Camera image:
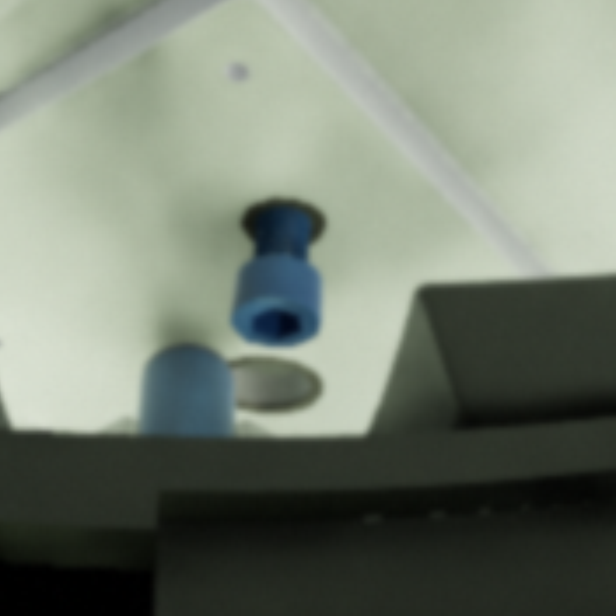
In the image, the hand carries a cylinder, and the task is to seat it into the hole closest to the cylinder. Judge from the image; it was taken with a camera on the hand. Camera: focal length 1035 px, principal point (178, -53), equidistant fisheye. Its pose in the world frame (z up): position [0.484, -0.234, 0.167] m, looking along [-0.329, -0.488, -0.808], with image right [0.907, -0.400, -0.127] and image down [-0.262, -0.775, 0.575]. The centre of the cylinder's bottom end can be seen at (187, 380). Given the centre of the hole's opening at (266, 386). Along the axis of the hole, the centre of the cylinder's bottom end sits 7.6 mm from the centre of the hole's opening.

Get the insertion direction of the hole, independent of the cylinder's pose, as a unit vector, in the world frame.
[0.00, 0.00, -1.00]
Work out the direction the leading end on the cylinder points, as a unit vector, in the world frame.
[-0.27, -0.37, -0.89]
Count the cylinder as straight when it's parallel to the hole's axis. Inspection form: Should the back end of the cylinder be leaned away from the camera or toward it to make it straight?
The back end should be leaned 27° away from the camera.
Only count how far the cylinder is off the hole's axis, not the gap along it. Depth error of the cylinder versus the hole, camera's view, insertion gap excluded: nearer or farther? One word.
nearer
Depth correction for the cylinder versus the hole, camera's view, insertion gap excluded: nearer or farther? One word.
farther
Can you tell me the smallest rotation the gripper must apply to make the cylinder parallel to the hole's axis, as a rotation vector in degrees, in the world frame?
[22, -16, 0]
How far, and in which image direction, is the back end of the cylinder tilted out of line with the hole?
5° to the right
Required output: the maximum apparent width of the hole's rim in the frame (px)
91
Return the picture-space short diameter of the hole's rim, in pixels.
45
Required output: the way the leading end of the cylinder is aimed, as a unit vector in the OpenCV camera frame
[0.02, -0.16, 0.99]
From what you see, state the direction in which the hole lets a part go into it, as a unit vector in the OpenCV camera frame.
[0.13, -0.57, 0.81]
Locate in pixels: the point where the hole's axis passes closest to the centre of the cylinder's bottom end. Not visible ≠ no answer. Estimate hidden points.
(262, 420)
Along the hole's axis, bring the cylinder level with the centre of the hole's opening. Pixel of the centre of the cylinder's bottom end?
(192, 345)
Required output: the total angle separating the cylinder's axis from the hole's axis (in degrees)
27
